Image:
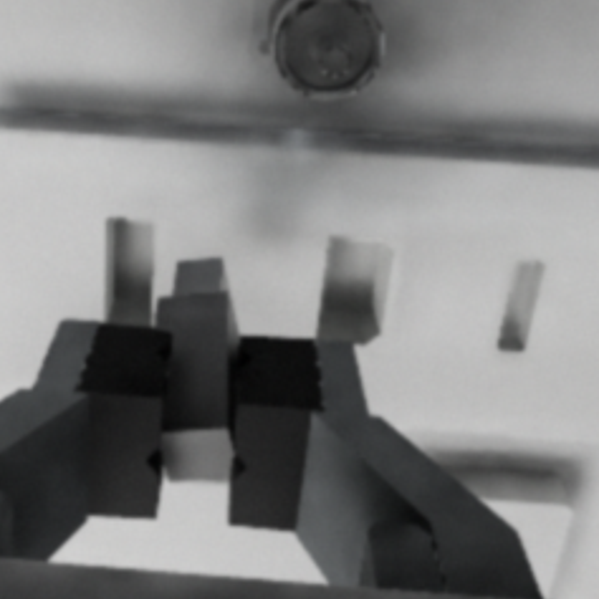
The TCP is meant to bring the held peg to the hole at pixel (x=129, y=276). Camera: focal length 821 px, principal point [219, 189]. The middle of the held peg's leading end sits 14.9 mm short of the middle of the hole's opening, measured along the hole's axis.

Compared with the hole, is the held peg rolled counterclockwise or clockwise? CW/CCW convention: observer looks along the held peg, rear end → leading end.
Counterclockwise
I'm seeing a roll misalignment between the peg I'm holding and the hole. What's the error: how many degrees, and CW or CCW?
12.9° CCW
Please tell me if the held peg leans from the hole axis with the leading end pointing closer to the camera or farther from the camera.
Closer
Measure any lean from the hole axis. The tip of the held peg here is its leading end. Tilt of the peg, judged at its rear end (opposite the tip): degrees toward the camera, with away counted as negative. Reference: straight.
-13.5°
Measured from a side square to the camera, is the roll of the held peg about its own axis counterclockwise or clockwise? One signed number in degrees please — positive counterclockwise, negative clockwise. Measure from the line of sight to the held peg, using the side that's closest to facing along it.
13.6
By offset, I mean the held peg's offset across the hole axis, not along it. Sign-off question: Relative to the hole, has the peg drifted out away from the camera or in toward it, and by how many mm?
In toward the camera, 6 mm
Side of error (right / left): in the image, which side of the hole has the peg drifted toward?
Right
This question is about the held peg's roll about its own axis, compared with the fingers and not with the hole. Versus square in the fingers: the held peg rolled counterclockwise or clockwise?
Counterclockwise
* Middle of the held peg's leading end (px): [210, 306]
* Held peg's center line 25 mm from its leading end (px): [198, 451]
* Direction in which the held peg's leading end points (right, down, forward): [0.05, -0.59, 0.81]
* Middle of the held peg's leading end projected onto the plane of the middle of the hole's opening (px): [213, 259]
